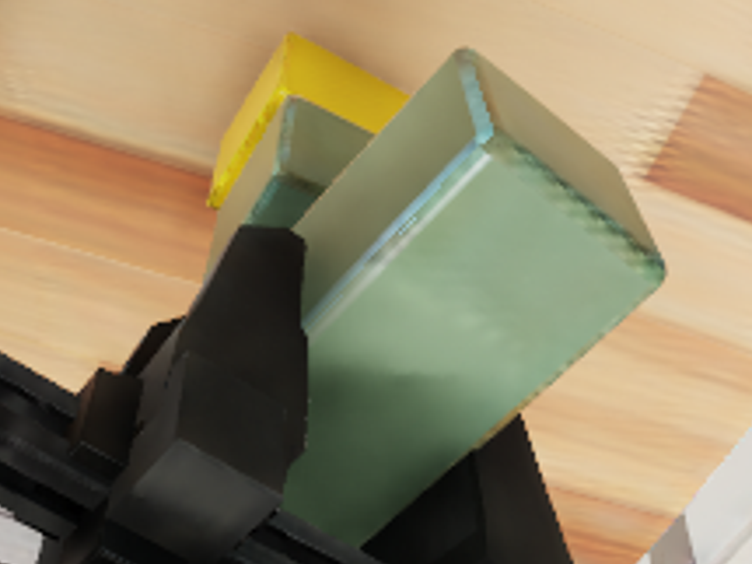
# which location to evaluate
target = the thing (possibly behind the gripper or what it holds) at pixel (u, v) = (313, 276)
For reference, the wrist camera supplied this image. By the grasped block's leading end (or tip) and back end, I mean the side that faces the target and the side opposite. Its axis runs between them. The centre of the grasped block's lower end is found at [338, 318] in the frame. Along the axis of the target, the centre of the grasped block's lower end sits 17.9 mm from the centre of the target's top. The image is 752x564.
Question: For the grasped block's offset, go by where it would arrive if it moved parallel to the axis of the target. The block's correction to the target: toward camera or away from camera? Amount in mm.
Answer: Away from camera, 5.8 mm.

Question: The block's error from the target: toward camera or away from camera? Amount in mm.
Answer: Toward camera, 5.8 mm.

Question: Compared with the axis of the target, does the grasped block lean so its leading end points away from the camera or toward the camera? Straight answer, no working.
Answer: Away

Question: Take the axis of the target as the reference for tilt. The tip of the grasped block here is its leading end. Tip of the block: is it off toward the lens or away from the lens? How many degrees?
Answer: Away from the lens, 3.8°

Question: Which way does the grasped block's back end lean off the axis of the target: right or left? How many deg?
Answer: Right, 3.2 degrees

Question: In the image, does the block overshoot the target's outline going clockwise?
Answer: Yes.

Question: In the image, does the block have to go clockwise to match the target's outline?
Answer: No.
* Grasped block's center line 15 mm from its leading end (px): [341, 381]
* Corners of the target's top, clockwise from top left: [265, 170], [437, 242], [355, 369], [196, 309]
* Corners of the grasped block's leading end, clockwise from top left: [462, 35], [621, 168], [246, 530], [96, 449]
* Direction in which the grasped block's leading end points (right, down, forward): [-0.04, -0.61, 0.79]
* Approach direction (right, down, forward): [0.02, -0.66, 0.75]
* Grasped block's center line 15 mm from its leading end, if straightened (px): [335, 386]
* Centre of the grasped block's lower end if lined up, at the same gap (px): [307, 346]
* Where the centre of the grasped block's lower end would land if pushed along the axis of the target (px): [341, 248]
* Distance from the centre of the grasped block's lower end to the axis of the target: 0.72 cm
